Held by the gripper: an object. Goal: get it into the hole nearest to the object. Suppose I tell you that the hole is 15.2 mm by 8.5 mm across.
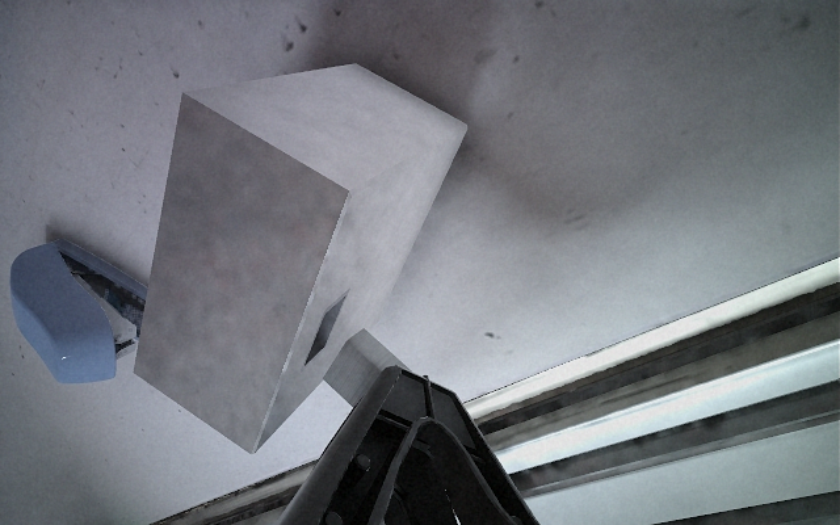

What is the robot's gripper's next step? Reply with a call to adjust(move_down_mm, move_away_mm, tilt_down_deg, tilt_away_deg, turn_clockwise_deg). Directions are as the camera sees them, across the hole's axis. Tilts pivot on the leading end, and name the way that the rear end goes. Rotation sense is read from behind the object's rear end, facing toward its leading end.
adjust(-1.9, 0.2, -10, 1, -1)
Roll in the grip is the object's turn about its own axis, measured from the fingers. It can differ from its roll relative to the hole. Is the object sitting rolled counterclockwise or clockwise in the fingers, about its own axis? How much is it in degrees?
counterclockwise, 7 deg
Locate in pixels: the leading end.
(342, 354)
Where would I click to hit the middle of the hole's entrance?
(324, 331)
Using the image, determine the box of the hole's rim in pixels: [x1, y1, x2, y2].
[303, 295, 346, 367]
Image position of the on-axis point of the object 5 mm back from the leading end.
(360, 370)
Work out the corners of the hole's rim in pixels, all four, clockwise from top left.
(324, 313), (346, 295), (324, 346), (303, 367)
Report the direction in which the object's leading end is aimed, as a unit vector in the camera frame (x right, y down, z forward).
[-0.75, -0.64, 0.19]
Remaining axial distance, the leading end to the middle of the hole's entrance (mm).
5.8 mm
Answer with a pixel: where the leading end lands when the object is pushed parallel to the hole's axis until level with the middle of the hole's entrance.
(319, 339)
